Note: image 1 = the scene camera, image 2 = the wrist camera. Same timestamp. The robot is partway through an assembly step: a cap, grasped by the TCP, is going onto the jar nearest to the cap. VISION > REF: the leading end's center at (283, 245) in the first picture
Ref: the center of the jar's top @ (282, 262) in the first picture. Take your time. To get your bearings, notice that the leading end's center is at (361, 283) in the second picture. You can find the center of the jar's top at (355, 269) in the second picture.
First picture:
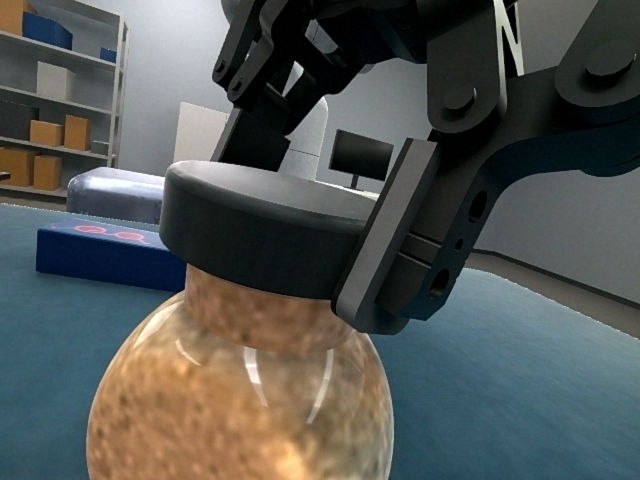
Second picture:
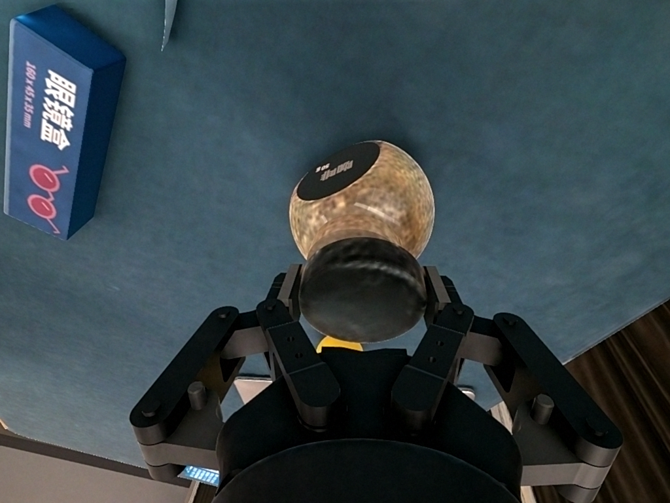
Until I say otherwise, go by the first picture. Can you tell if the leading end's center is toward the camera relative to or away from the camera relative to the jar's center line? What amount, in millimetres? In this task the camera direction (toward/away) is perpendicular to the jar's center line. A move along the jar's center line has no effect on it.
Toward, 5.6 mm
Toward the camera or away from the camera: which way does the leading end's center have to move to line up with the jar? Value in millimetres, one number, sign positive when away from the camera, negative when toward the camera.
5.6
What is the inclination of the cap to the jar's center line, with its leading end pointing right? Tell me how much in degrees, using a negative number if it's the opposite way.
-1
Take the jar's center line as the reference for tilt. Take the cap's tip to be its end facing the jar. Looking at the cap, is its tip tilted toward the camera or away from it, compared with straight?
away
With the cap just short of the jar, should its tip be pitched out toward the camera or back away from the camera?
Out toward the camera
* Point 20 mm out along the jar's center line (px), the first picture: (295, 198)
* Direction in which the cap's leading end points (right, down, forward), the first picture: [-0.24, 0.94, 0.26]
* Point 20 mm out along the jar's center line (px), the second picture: (352, 296)
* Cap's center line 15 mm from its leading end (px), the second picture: (361, 305)
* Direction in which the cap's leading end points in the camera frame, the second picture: [0.05, -0.66, 0.75]
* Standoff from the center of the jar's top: 6.7 mm
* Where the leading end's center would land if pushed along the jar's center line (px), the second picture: (362, 274)
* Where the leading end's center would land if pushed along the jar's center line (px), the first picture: (279, 267)
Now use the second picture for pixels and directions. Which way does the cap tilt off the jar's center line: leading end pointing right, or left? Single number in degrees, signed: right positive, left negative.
-3
